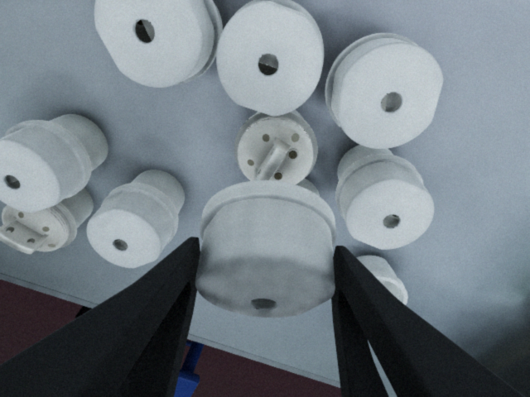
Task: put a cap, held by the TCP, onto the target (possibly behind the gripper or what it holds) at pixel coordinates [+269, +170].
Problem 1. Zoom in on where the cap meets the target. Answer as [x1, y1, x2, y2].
[140, 80, 370, 310]
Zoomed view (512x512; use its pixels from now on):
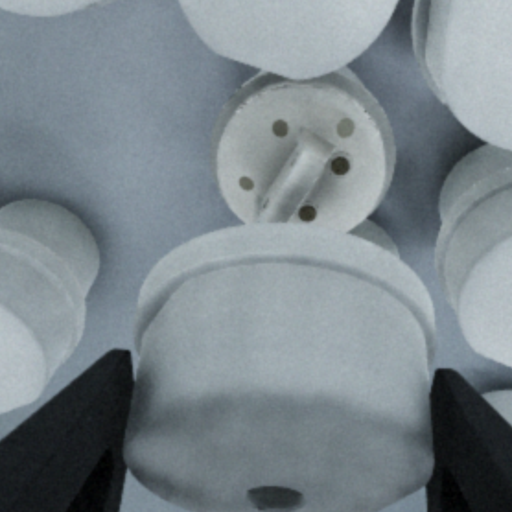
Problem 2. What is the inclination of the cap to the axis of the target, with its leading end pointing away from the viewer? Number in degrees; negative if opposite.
-18
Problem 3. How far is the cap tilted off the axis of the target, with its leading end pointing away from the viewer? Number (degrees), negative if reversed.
-18
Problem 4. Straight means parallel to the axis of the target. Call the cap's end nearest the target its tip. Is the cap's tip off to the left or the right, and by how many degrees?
The left, 3°
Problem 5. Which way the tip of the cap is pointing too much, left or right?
It points too much to the left.
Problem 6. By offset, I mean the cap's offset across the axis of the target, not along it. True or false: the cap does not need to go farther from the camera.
True
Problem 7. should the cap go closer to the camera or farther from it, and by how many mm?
closer to the camera, 1.8 mm
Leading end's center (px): [284, 323]
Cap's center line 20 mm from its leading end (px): [278, 428]
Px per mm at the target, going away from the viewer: 4.0
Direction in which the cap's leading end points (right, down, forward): [0.05, -0.75, 0.66]
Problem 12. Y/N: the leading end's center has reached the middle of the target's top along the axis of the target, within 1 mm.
No
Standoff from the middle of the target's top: 45.3 mm
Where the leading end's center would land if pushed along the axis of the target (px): [297, 209]
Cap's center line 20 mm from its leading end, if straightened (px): [276, 402]
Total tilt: 18°
